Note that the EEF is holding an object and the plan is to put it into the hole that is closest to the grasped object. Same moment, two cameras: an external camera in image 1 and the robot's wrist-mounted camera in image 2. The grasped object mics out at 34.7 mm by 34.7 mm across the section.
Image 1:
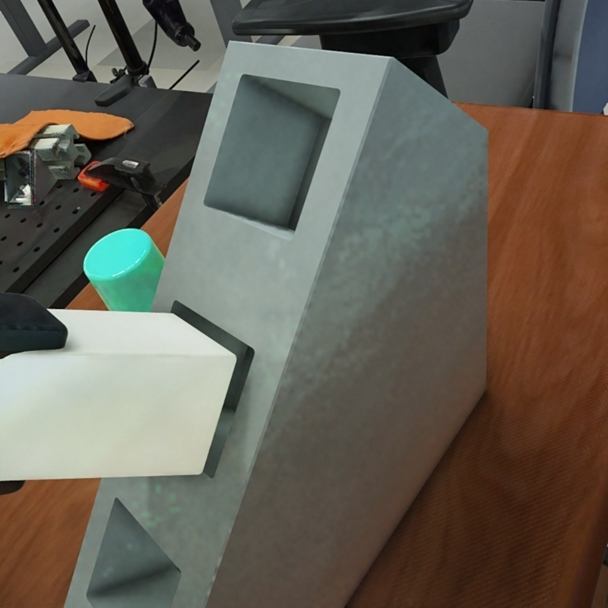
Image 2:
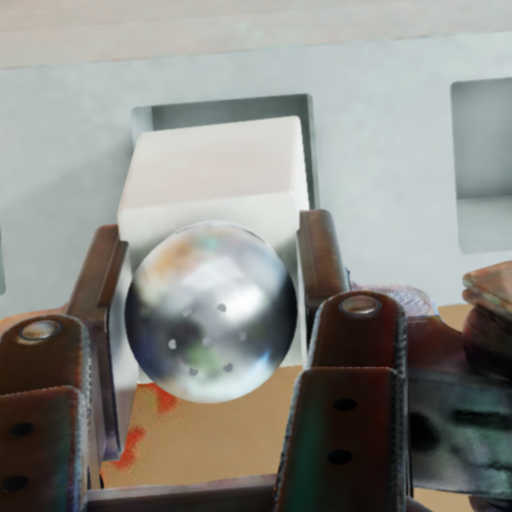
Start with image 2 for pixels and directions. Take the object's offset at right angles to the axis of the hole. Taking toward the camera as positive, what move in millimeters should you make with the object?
2 mm
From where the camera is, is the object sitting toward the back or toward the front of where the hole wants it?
back
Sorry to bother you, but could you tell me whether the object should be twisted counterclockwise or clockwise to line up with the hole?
Clockwise
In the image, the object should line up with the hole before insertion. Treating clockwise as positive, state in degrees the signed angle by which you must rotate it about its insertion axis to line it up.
+2°
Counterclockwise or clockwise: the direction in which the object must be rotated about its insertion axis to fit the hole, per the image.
clockwise
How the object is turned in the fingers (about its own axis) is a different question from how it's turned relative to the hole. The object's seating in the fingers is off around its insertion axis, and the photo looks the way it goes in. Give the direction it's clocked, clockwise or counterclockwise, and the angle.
counterclockwise, 2°
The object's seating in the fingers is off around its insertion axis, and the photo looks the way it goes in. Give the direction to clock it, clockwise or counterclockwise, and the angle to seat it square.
clockwise, 2°
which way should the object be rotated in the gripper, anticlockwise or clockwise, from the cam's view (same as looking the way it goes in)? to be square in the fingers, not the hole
clockwise
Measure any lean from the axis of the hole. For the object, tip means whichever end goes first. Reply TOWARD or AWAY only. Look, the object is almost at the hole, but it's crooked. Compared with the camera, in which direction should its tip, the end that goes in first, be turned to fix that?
TOWARD
